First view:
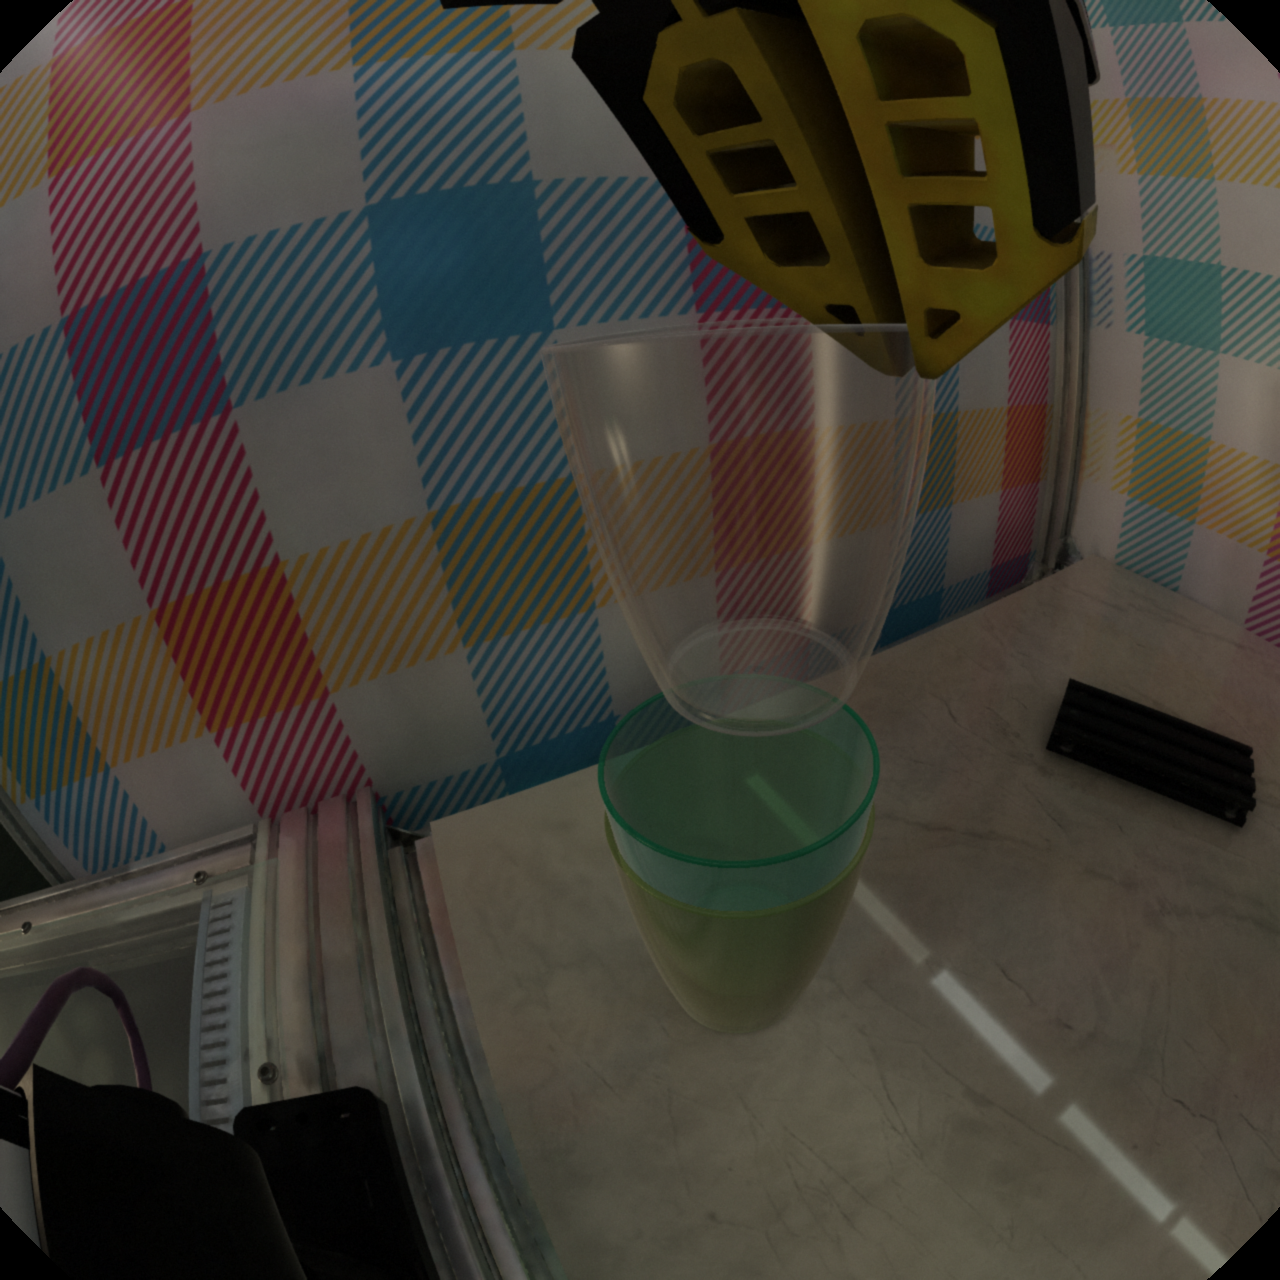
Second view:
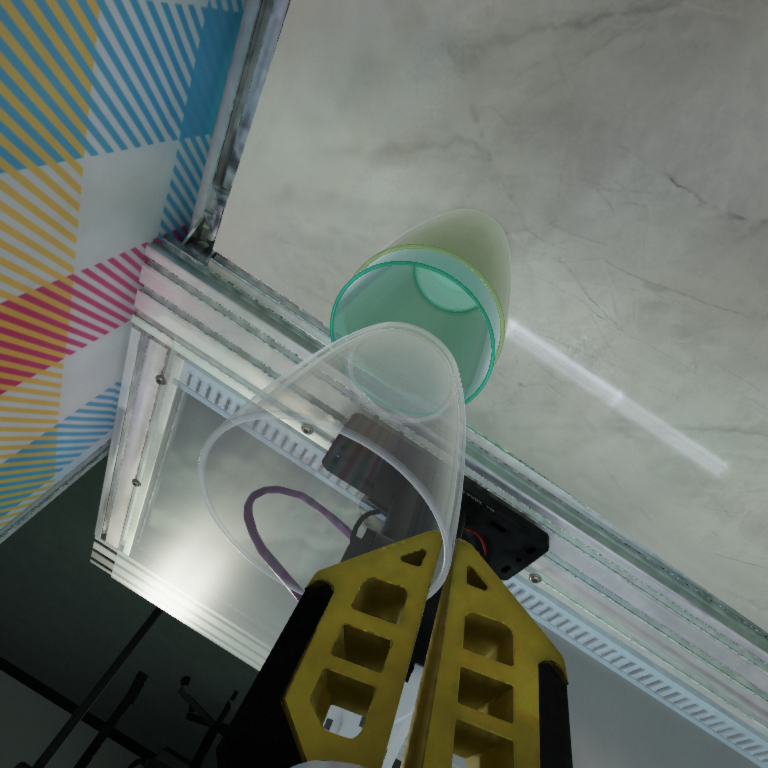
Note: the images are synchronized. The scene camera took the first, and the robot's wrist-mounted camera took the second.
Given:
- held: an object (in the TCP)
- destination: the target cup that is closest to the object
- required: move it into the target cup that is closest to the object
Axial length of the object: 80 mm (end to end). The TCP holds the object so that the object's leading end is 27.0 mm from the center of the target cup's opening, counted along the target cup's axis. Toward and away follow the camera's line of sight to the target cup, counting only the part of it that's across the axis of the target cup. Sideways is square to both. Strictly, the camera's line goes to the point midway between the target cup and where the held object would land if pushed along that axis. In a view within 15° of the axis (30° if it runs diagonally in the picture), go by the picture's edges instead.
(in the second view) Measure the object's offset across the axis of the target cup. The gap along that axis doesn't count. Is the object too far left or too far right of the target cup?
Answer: right

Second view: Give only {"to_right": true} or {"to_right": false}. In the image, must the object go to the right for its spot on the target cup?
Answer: {"to_right": false}

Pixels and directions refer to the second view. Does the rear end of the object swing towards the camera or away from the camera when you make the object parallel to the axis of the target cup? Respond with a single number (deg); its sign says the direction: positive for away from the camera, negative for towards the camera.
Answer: -1

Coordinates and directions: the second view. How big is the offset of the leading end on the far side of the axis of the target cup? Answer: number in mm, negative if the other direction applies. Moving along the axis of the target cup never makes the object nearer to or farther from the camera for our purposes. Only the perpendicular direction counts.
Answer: -4
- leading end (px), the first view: [758, 673]
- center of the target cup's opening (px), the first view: [738, 753]
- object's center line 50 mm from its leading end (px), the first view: [750, 471]
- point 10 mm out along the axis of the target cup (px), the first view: [737, 725]
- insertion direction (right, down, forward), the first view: [0.12, 0.85, 0.51]
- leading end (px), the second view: [402, 374]
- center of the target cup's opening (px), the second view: [408, 345]
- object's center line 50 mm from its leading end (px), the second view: [356, 454]
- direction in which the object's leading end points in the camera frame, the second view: [0.32, -0.53, 0.78]
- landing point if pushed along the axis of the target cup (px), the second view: [419, 343]
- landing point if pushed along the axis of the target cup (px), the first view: [758, 756]
